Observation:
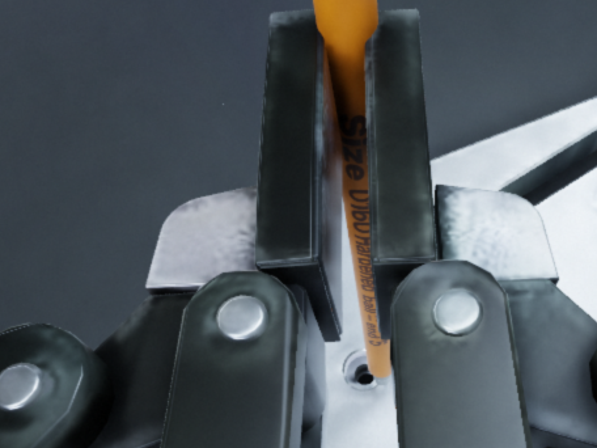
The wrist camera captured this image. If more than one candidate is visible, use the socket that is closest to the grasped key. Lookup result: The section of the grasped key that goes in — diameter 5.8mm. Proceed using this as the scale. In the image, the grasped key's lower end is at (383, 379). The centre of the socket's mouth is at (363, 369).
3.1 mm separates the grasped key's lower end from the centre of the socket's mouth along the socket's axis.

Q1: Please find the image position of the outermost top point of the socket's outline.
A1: (364, 350)
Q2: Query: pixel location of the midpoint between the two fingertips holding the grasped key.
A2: (353, 69)
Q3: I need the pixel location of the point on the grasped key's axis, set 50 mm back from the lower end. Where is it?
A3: (374, 303)
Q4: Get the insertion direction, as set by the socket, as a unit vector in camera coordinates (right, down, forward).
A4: [0.03, 0.34, 0.94]
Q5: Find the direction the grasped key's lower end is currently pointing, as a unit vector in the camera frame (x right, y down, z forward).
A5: [0.04, 0.47, 0.88]
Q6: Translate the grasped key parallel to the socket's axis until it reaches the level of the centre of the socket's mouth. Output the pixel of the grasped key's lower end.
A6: (383, 381)
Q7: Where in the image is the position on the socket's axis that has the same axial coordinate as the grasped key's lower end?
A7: (363, 367)
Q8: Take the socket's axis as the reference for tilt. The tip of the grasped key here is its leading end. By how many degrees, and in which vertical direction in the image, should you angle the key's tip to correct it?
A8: 8° up
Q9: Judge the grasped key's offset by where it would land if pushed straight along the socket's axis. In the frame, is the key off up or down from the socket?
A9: down
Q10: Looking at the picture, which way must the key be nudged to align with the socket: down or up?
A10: Up
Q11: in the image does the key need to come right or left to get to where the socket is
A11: left
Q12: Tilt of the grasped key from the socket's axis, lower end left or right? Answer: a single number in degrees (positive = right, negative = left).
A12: +1
